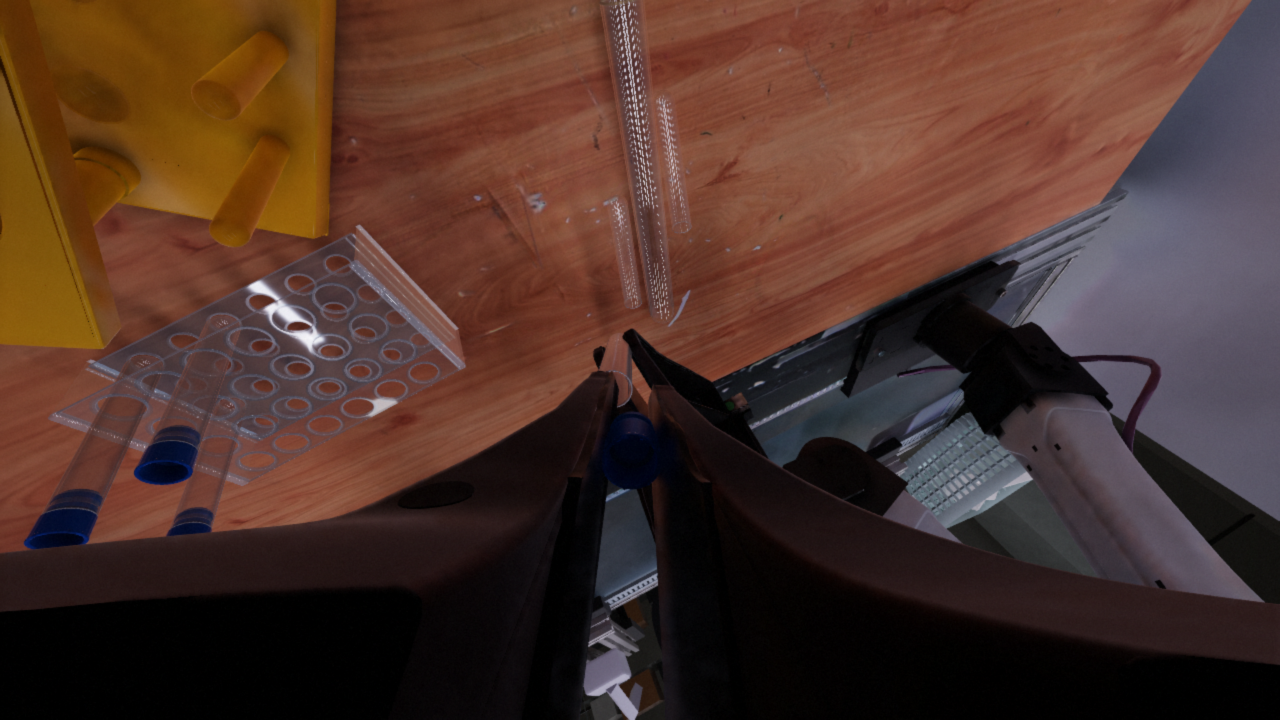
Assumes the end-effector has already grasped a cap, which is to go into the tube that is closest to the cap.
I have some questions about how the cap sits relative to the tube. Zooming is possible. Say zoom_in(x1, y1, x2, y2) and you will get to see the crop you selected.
zoom_in(570, 350, 710, 490)
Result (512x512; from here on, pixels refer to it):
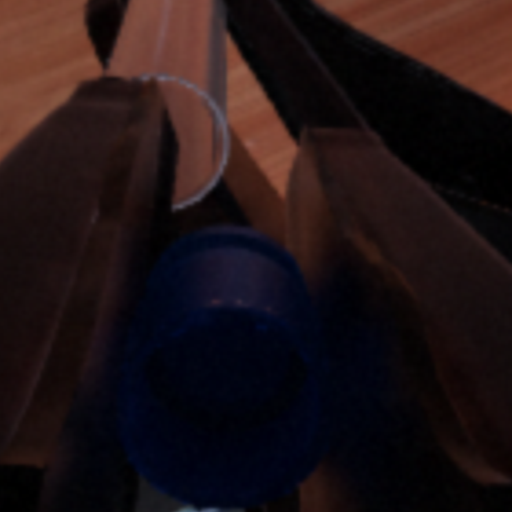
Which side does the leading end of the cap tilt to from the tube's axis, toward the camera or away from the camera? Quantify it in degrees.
Toward, 1°
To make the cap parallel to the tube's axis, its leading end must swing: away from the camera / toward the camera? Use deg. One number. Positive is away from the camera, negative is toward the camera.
1
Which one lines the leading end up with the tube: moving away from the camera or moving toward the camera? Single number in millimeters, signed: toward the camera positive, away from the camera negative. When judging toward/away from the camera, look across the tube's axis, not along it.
2
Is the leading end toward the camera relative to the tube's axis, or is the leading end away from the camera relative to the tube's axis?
Away
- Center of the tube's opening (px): x=156, y=144
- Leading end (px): x=226, y=292
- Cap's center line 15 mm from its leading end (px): x=226, y=397
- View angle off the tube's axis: 17°
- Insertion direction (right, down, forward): [-0.02, -0.23, 0.97]
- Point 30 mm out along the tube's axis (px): x=135, y=282
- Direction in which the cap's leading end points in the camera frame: [-0.02, -0.24, 0.97]
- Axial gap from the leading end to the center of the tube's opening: 25 mm
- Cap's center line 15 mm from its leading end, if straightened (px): x=226, y=394
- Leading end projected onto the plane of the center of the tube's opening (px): x=226, y=174
